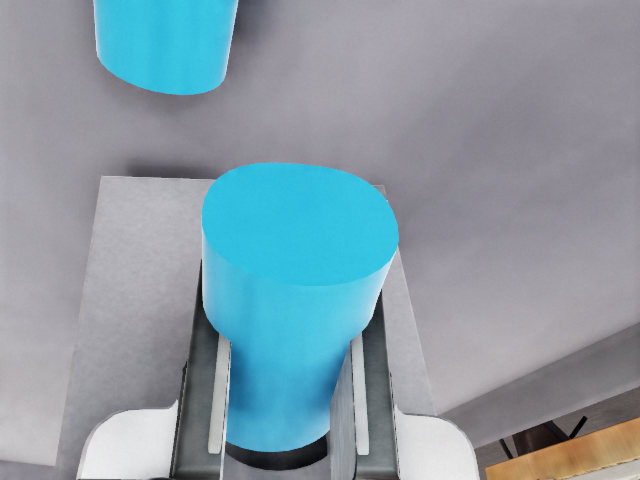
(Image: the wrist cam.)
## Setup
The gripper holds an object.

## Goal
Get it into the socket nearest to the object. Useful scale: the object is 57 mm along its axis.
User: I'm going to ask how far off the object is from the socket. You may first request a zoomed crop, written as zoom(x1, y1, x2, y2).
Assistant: zoom(40, 90, 430, 480)
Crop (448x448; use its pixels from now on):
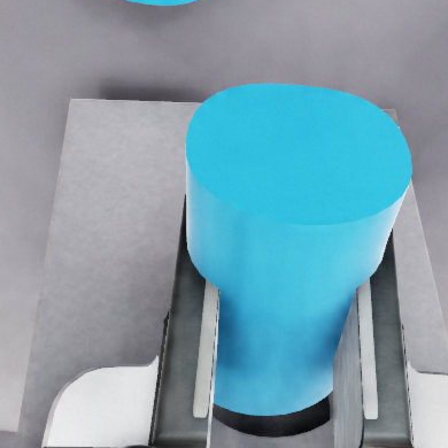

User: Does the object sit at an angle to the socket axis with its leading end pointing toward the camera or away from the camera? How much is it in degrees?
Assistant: Toward, 4 degrees

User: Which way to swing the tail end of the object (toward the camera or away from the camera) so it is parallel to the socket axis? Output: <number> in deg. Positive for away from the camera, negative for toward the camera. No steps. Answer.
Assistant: -4
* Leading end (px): (265, 352)
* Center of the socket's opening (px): (275, 372)
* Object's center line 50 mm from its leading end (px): (304, 186)
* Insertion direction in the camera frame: [-0.17, 0.58, 0.79]
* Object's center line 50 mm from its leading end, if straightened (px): (305, 211)
